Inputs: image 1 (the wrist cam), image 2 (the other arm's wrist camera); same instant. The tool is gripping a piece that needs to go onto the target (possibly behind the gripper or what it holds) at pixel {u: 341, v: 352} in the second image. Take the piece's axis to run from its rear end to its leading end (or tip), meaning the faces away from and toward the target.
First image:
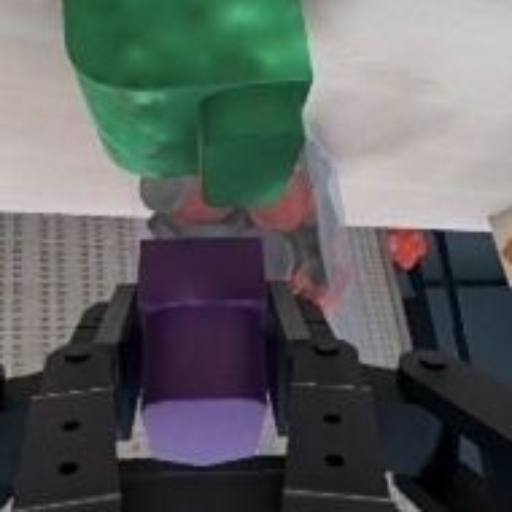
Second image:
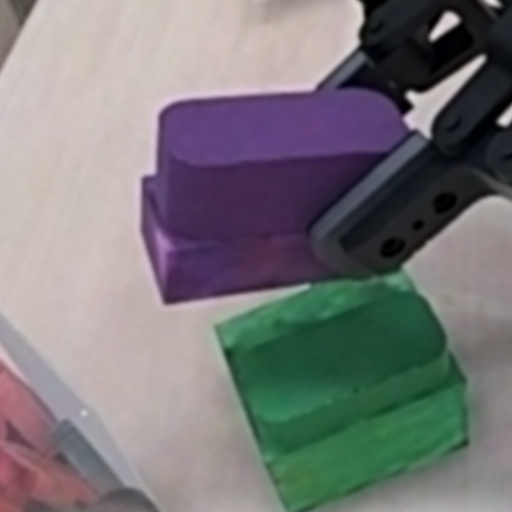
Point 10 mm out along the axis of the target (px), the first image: (252, 209)
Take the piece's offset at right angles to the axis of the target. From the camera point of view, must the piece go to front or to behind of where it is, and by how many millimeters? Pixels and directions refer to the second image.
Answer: To front, 15.1 mm
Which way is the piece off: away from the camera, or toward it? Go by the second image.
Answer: away
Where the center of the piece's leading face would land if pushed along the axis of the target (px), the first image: (192, 192)
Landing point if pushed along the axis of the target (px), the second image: (289, 321)
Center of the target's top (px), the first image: (248, 176)
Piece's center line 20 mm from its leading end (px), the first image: (203, 364)
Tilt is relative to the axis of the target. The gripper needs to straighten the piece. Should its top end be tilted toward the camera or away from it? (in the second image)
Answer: toward
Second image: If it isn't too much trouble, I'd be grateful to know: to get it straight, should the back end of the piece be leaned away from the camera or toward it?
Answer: Toward
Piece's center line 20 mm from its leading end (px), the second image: (277, 188)
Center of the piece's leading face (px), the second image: (269, 250)
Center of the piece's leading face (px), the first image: (202, 296)
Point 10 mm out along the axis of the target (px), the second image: (336, 332)
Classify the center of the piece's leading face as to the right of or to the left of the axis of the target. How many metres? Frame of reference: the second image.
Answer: 0.0120 m left
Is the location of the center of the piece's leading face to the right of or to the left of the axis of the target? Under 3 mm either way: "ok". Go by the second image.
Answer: Left
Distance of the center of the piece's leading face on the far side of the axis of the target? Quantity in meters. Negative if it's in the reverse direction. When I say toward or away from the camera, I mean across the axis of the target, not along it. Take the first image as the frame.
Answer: 0.0086
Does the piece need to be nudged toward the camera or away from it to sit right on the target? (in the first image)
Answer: Toward it
